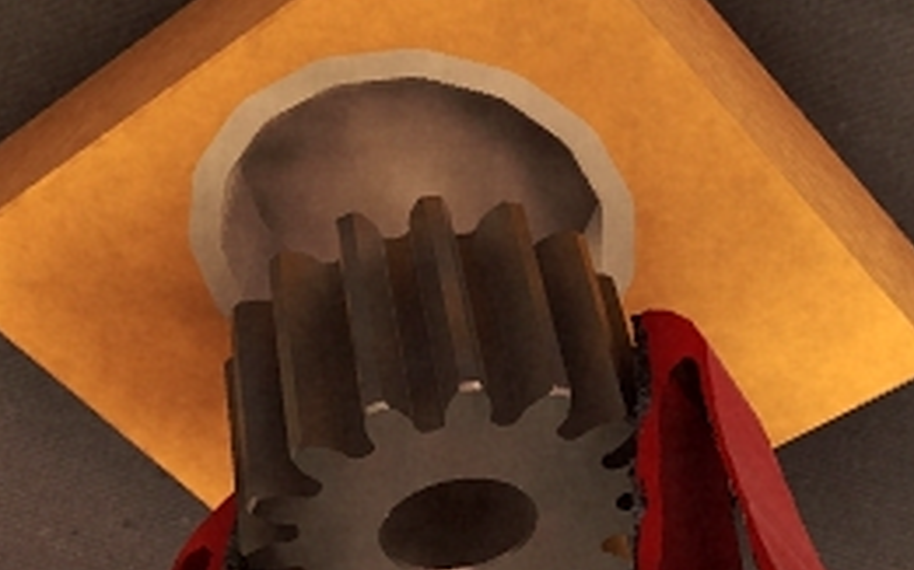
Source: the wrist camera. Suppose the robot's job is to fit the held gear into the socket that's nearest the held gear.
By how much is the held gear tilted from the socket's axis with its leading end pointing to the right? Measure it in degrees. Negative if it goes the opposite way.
-13.3
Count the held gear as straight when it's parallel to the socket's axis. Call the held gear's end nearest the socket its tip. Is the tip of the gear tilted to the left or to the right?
The tip is tilted to the left.
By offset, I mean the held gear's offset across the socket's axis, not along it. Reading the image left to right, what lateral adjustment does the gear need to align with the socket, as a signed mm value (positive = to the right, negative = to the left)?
-3 mm
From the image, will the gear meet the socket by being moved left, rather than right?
Yes
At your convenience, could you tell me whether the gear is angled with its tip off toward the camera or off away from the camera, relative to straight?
Toward
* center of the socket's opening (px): (411, 240)
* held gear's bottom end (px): (422, 336)
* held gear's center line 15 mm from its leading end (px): (443, 445)
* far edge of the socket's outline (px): (393, 383)
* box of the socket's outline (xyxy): [221, 79, 603, 385]
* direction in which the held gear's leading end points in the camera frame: [-0.15, -0.69, 0.71]
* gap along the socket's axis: 17 mm
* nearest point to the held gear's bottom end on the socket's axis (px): (398, 335)
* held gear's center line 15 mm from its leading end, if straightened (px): (410, 433)
